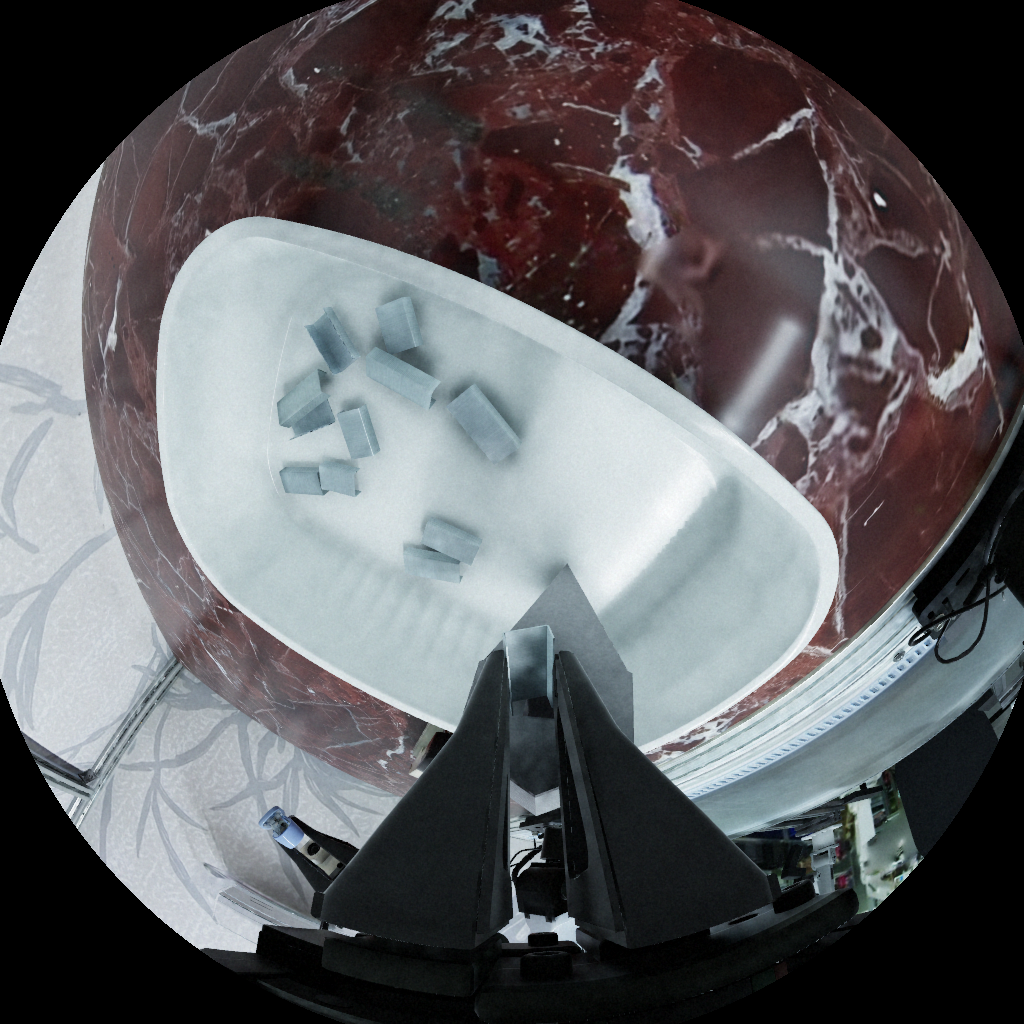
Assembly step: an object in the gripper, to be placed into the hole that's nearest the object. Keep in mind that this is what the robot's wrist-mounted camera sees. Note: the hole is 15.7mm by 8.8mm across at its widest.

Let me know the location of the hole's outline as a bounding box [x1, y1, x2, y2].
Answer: [522, 692, 575, 720]
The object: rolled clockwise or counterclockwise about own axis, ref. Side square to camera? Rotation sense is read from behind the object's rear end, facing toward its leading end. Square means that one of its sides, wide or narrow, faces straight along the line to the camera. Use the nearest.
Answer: Counterclockwise
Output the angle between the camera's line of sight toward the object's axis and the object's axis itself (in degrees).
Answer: 39.3
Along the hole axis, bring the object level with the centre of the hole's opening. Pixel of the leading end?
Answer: [530, 707]
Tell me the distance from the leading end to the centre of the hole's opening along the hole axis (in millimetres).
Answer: 2.1
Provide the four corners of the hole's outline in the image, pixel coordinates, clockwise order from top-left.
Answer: [527, 692], [575, 696], [573, 720], [522, 715]
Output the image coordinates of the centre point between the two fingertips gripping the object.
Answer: [529, 667]
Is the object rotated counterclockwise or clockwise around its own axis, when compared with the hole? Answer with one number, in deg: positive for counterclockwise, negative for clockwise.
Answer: 22.3
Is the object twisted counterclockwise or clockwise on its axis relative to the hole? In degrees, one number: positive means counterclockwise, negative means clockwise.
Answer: 22.3
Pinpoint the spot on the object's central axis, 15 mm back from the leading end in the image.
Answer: [529, 672]
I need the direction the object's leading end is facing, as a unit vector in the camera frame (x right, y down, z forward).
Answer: [0.05, 0.93, 0.36]
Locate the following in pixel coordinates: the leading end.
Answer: [530, 704]
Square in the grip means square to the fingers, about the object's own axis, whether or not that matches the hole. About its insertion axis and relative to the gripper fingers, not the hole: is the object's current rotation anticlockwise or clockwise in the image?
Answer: anticlockwise
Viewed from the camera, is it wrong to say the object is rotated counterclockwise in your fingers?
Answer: No
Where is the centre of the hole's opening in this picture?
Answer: [549, 706]
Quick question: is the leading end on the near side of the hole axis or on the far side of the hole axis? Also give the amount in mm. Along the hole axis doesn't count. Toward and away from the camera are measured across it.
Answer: 0.4 mm to the near side
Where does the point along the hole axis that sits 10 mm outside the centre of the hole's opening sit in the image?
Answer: [550, 690]
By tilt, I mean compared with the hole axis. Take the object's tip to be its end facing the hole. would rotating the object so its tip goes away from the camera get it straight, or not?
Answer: yes
